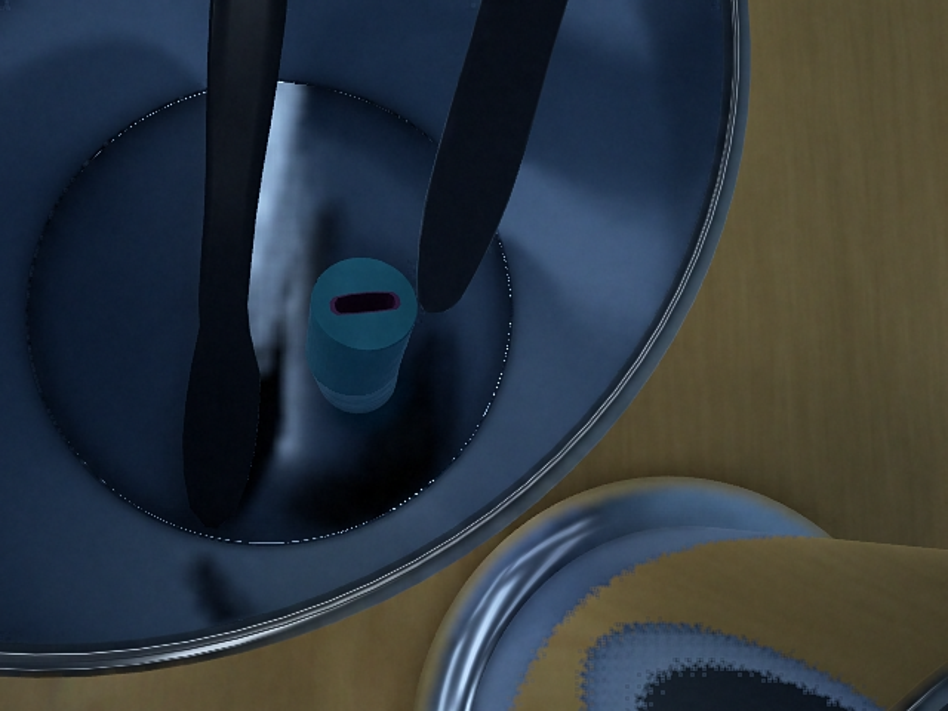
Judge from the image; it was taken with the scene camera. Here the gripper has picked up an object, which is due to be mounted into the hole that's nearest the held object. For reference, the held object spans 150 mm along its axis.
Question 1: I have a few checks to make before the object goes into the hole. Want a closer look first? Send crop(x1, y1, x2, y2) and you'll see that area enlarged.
crop(240, 130, 540, 430)
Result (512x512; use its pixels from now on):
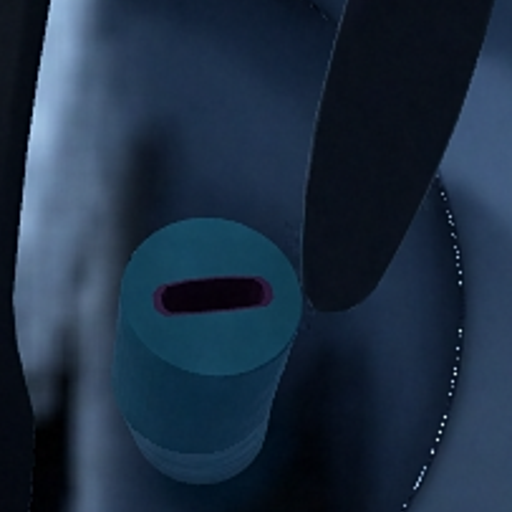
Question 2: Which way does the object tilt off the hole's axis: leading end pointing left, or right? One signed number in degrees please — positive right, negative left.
3
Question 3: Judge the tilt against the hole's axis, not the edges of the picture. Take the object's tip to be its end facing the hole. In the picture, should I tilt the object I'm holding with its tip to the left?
Yes
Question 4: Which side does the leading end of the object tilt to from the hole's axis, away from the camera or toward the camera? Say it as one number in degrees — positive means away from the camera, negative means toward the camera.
-3
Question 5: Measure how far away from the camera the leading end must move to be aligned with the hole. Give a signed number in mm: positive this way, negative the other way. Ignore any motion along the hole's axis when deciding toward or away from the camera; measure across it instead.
2.1
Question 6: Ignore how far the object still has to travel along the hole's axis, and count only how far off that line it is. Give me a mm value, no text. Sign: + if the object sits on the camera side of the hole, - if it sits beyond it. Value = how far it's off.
2.1
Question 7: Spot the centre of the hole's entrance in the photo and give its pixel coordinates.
(213, 294)
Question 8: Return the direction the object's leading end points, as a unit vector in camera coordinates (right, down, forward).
[-0.19, 0.48, 0.86]
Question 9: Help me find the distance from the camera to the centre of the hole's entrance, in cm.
16.1 cm
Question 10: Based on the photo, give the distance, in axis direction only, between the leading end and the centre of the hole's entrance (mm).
10.3 mm
